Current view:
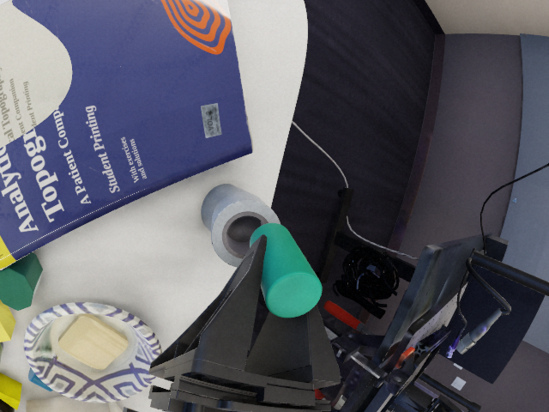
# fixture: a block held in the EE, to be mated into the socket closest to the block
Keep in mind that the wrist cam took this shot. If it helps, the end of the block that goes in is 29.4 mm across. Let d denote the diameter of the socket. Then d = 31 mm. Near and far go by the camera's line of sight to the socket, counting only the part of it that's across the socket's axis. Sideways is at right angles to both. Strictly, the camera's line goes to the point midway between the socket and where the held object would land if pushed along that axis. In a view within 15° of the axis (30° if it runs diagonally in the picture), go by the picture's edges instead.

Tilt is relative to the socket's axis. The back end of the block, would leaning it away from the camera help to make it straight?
No

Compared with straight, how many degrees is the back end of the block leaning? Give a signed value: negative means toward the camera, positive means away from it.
+6.8°

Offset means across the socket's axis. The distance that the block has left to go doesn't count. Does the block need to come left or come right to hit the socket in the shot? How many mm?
Left, 13 mm

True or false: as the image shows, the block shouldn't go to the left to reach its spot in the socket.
False
